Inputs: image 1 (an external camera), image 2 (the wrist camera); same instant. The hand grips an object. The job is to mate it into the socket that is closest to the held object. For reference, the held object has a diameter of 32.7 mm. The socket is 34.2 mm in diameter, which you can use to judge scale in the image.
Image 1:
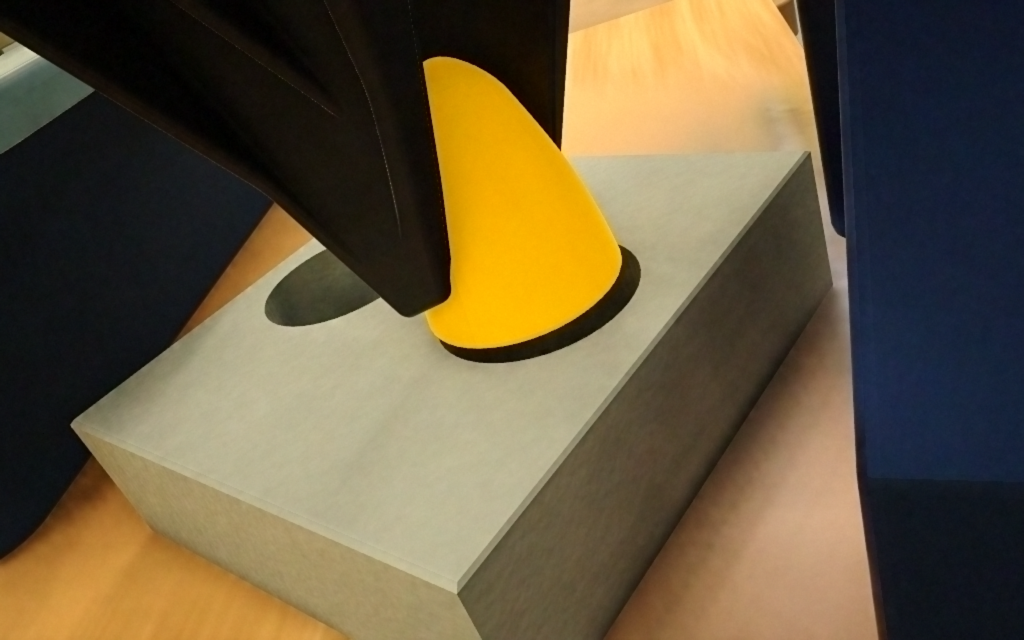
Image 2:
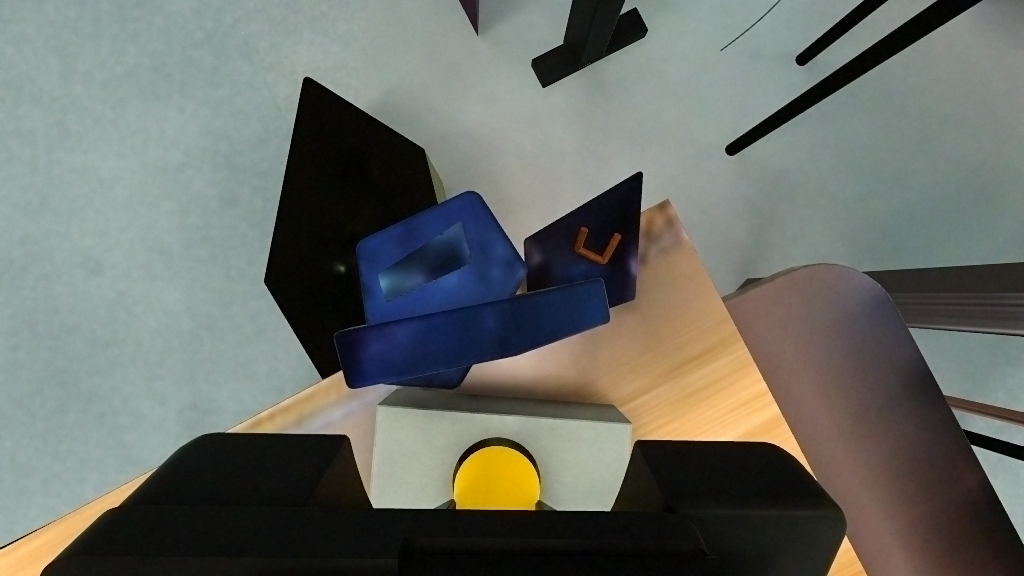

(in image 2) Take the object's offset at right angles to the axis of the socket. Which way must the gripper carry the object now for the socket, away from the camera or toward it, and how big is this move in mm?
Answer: Toward the camera, 2 mm.

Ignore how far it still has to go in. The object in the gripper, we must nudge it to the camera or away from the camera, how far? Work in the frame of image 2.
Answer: To the camera, 2 mm.

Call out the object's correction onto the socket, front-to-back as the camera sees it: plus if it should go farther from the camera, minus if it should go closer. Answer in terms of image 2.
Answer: -2 mm
